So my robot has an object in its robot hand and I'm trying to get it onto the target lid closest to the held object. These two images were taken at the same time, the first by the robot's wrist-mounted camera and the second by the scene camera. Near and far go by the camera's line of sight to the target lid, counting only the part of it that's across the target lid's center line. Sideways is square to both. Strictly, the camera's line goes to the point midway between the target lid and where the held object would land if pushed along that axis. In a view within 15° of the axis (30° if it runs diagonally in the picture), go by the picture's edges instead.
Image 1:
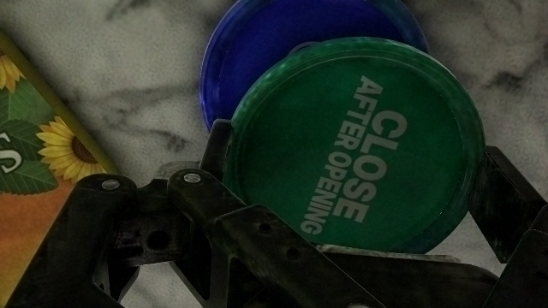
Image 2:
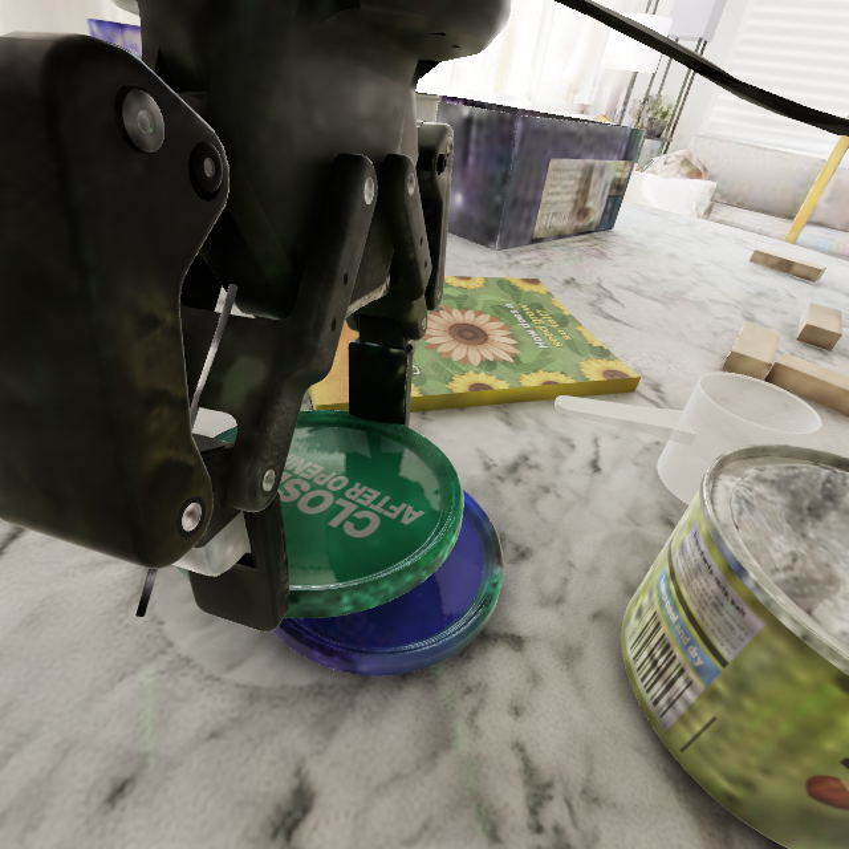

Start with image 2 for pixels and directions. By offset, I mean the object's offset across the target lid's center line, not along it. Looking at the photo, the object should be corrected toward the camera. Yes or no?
No

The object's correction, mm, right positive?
19.9 mm

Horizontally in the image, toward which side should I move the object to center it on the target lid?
The right.

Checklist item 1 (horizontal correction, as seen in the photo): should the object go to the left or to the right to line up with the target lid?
Right

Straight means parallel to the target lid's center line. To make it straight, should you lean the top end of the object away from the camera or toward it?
toward

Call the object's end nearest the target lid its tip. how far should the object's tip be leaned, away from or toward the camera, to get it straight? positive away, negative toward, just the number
+5°

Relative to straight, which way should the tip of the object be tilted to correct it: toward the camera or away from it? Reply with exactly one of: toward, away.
away
